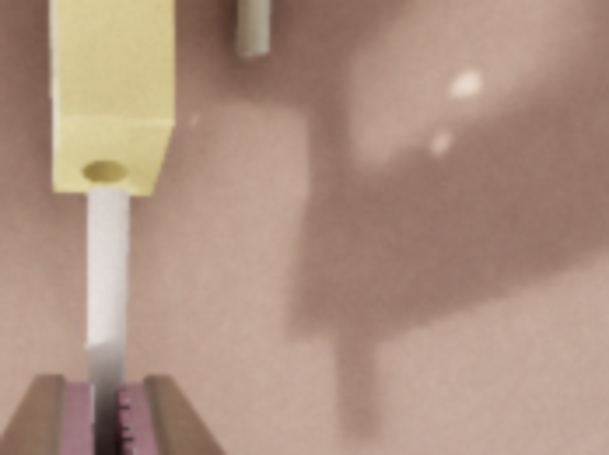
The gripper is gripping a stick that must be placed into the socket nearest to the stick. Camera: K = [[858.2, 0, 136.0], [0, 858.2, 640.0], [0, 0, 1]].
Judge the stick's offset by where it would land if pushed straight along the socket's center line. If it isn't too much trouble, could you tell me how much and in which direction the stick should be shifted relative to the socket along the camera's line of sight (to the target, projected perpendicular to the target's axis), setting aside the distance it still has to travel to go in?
2.8 mm away from the camera
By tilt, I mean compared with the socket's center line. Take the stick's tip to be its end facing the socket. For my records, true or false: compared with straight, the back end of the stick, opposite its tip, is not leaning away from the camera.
False
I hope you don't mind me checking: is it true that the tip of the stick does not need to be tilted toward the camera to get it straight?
Yes
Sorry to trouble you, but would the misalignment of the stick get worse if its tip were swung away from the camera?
No
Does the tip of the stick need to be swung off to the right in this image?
No.
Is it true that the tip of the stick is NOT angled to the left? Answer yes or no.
yes
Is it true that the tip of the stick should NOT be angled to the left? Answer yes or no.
no
